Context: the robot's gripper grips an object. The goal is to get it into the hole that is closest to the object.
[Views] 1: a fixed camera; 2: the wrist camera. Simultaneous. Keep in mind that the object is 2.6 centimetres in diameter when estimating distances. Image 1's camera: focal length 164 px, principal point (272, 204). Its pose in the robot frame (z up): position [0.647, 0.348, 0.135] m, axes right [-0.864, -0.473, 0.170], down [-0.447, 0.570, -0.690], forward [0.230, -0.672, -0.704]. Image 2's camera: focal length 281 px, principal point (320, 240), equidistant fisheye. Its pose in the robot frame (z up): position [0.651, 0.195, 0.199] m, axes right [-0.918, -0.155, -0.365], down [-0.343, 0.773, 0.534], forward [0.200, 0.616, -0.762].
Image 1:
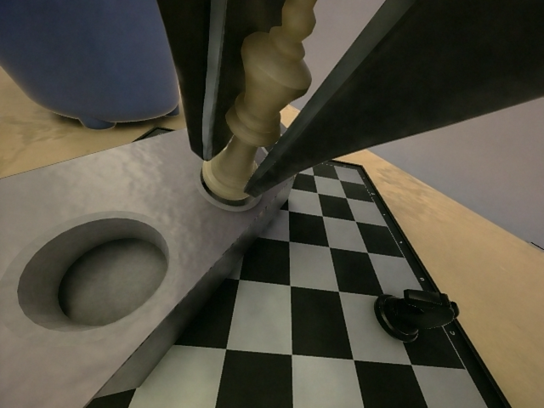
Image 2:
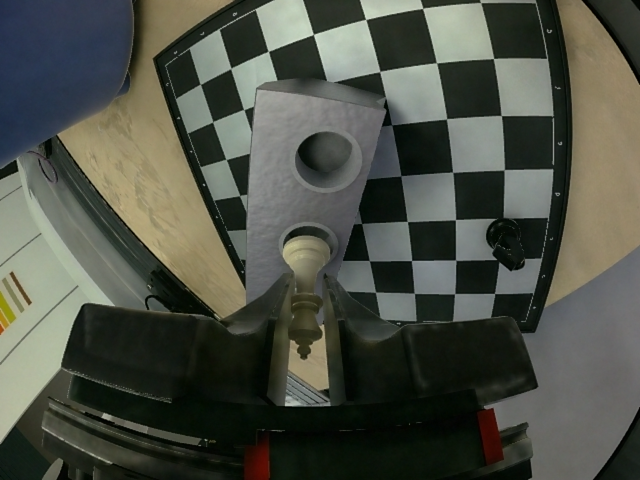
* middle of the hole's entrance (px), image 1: (231, 180)
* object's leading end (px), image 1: (231, 175)
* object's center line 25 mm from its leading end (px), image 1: (247, 139)
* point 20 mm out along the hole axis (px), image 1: (247, 151)
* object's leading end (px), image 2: (306, 250)
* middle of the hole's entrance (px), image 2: (308, 246)
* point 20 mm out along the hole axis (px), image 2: (307, 271)
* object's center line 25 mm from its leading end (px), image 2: (305, 289)
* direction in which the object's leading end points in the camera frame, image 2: [-0.01, -0.75, 0.67]
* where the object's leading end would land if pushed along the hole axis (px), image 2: (306, 247)
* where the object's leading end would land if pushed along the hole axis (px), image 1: (229, 179)
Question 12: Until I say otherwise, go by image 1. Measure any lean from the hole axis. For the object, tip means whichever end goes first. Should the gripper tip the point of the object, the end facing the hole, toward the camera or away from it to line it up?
Toward the camera
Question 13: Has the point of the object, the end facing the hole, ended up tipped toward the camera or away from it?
Away from it
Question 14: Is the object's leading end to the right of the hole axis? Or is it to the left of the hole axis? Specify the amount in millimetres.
1.0 mm left
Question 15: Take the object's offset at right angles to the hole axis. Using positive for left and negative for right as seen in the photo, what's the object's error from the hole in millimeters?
+1.0 mm
